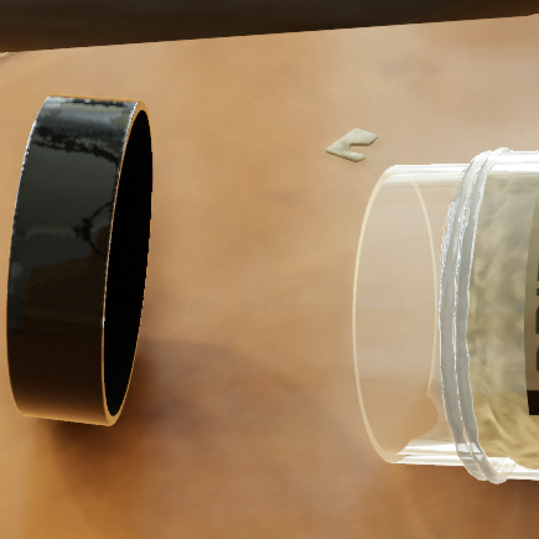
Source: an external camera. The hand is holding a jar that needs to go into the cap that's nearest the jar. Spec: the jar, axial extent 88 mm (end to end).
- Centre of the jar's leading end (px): (397, 314)
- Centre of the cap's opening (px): (129, 264)
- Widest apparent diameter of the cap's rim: 309 px
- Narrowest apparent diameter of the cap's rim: 39 px
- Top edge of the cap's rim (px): (144, 109)
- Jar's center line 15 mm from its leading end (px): (509, 315)
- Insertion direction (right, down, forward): [-0.98, -0.10, 0.15]
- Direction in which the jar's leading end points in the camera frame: [-0.90, -0.03, 0.44]
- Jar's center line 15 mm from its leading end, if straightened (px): (511, 325)
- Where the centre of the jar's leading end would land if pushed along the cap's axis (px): (129, 288)
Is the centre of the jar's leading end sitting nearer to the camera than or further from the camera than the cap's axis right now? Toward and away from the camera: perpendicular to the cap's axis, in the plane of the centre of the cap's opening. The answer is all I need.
Further
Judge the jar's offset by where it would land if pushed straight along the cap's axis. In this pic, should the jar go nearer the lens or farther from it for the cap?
Nearer
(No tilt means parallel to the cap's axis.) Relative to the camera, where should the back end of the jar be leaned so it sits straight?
Away from the camera
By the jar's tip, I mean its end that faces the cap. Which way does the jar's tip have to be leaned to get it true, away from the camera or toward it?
Toward
